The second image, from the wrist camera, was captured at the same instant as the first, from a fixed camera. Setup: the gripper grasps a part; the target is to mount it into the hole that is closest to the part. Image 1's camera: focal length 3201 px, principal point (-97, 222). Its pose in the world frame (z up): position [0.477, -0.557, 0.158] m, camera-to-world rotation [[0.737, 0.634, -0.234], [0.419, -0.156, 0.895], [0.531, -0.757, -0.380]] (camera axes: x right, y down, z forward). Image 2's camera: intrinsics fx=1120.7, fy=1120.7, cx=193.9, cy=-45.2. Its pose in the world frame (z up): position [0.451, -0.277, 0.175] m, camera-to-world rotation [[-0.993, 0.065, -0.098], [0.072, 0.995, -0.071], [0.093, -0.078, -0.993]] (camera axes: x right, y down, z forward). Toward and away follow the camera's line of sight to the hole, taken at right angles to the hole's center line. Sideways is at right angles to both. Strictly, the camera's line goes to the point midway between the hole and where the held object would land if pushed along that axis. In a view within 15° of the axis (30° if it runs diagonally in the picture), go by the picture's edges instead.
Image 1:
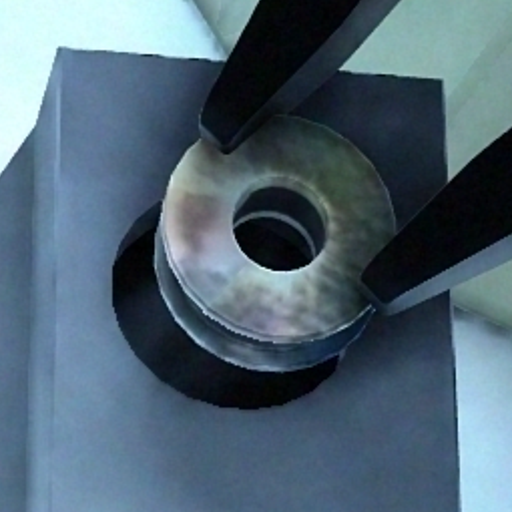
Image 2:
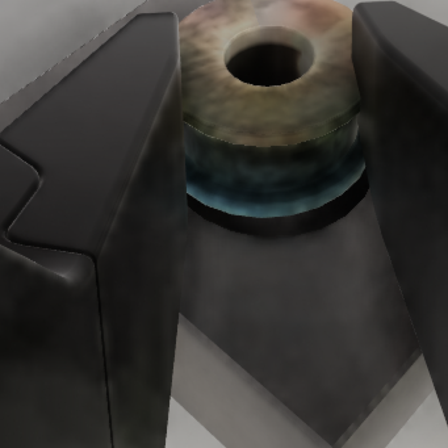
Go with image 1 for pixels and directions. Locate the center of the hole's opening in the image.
(233, 295)
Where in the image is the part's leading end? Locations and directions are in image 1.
(267, 261)
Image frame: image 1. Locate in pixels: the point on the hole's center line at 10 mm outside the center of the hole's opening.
(253, 251)
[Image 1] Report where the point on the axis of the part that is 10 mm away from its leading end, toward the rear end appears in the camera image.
(288, 230)
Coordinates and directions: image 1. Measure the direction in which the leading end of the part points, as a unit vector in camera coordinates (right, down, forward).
[-0.09, 0.31, 0.95]
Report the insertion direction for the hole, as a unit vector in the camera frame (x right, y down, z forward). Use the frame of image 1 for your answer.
[-0.10, 0.44, 0.89]
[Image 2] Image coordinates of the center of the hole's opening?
(267, 144)
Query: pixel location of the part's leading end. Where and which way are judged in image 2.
(267, 136)
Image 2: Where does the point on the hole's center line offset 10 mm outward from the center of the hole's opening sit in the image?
(273, 85)
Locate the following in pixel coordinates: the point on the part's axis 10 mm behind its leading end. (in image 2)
(262, 67)
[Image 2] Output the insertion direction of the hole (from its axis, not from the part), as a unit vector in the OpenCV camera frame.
[-0.02, 0.74, 0.67]
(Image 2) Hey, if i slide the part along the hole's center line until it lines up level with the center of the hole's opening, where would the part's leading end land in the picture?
(264, 164)
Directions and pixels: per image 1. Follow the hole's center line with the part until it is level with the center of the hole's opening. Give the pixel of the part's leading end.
(257, 282)
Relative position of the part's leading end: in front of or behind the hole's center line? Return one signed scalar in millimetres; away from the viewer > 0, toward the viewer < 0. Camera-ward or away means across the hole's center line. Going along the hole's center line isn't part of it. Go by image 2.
-2.8
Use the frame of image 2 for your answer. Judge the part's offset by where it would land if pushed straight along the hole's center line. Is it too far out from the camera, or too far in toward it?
Too far in toward the camera, 2.8 mm.
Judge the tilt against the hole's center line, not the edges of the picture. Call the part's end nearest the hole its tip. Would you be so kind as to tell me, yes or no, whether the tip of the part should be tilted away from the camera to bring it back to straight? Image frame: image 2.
Yes
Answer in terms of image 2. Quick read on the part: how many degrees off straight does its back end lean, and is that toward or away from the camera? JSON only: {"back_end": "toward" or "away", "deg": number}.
{"back_end": "away", "deg": 5}
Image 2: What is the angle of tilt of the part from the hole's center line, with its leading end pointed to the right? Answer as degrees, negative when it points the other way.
7
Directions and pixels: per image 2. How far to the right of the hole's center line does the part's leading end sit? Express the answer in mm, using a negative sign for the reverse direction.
-0.1
